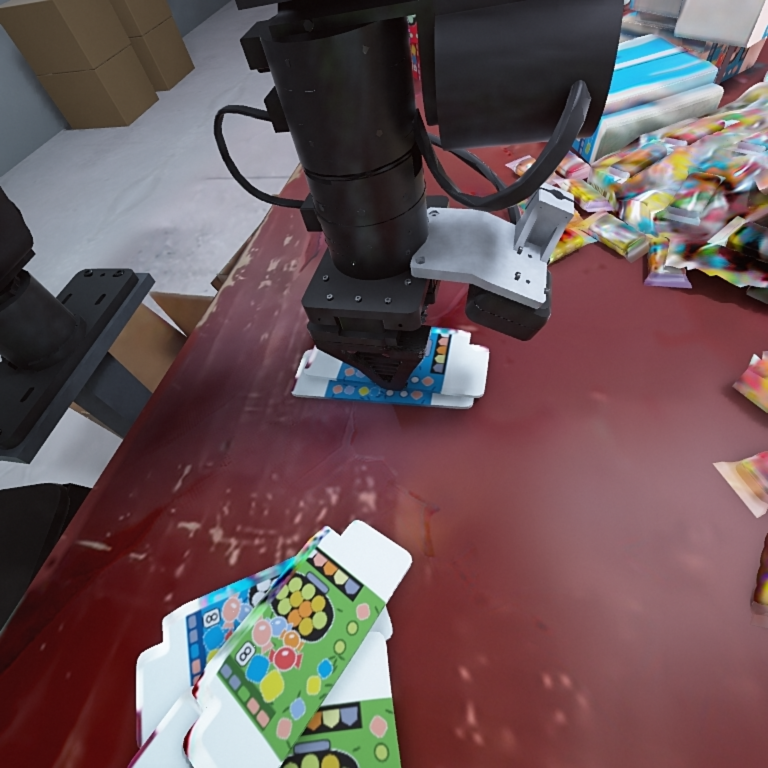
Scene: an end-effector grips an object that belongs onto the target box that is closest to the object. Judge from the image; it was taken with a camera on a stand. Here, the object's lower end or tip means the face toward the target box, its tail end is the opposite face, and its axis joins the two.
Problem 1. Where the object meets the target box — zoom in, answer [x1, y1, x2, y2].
[200, 160, 570, 530]
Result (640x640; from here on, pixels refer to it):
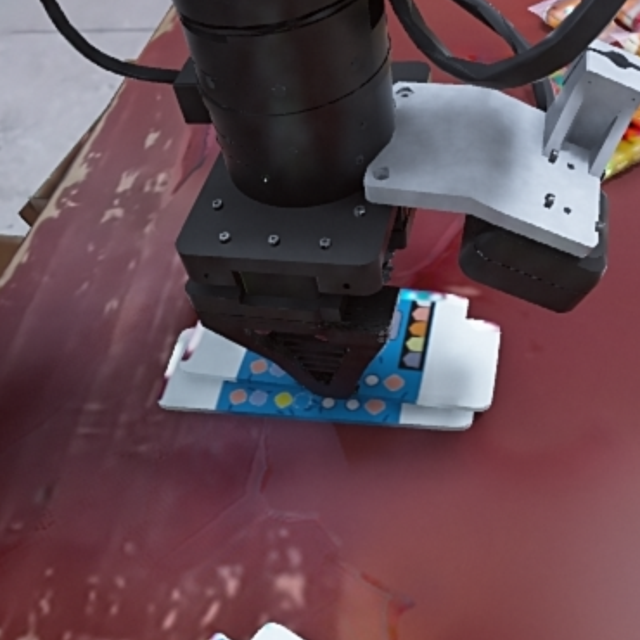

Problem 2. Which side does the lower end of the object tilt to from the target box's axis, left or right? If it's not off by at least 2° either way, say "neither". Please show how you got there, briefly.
Lower end at (341, 338)
10 mm back along its center line: (338, 324)
If it were straight, that would be at (338, 324)
The difference has a component of 0.0 px right
At about 2.32 px/mm, that's 0.0 / 2.32 = 0.0 mm
Its tail end leans asin(0.0 / 10) = 0° that way
Answer: neither

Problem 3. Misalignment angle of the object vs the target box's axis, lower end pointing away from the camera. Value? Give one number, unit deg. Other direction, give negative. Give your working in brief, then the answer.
Lower end at (341, 338)
10 mm back along its center line: (338, 324)
If it were straight, that would be at (338, 324)
The difference has a component of 0.1 px away from the camera
At about 1.75 px/mm, that's 0.1 / 1.75 = 0.1 mm
Its tail end leans asin(0.1 / 10) = 1° that way, so its lower end points towards the camera
Answer: -1

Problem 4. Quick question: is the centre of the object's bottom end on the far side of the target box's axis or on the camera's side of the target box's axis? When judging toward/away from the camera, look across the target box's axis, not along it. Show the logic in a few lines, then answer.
Lower end at (341, 338), target box at (317, 359)
Gap along the axis ≈ 1.0 mm
Pushed straight on, it lands at (341, 340)
Its miss has a component of 13.5 px away from the camera
Scale that way ≈ 1.76 px/mm
Offset = 13.5 / 1.76 = 7.7 mm
Answer: Far side

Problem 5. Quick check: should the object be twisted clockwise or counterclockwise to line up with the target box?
counterclockwise

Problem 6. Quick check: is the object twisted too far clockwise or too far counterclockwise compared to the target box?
clockwise

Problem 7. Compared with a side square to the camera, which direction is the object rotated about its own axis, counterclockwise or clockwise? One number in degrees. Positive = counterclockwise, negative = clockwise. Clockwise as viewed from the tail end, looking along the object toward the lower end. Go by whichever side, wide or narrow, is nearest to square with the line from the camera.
-22
